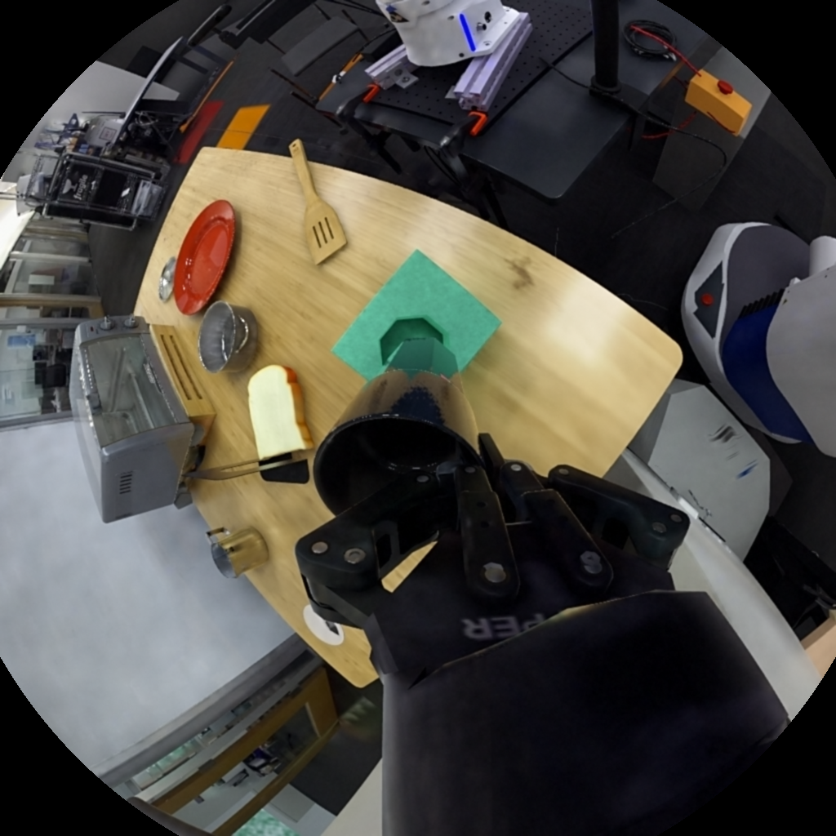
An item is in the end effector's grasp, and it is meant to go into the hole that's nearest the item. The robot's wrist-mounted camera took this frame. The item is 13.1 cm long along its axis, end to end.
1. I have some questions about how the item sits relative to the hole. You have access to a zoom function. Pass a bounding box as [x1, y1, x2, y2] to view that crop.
[270, 230, 540, 500]
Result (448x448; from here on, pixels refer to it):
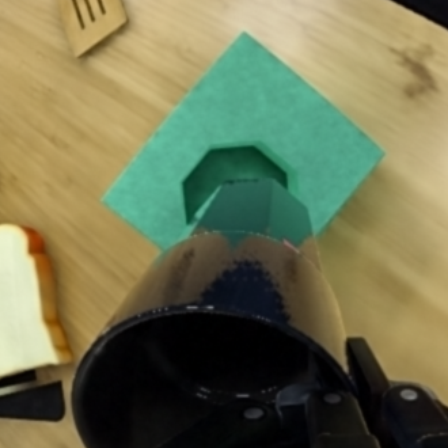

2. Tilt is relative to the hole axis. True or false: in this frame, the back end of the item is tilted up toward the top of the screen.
False

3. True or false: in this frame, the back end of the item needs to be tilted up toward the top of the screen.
True

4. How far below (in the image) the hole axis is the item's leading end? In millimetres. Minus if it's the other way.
13.2

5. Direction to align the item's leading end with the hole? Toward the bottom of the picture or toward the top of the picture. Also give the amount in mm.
Up, 13.2 mm

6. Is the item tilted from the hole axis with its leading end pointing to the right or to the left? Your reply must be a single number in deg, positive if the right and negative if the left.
9

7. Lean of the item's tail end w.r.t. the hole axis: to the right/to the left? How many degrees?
Left, 9°
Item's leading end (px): (253, 231)
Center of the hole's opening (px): (240, 200)
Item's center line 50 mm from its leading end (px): (243, 283)
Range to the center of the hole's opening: 27.9 cm
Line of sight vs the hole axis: 4°
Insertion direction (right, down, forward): [-0.07, -0.23, 0.97]
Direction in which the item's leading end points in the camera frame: [0.09, -0.52, 0.85]

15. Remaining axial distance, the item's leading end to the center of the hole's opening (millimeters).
Unclear when looking along the axis: probably 14 to 43 mm. A look from the side would settle it.
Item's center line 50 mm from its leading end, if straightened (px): (265, 242)
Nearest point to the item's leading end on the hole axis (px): (244, 202)
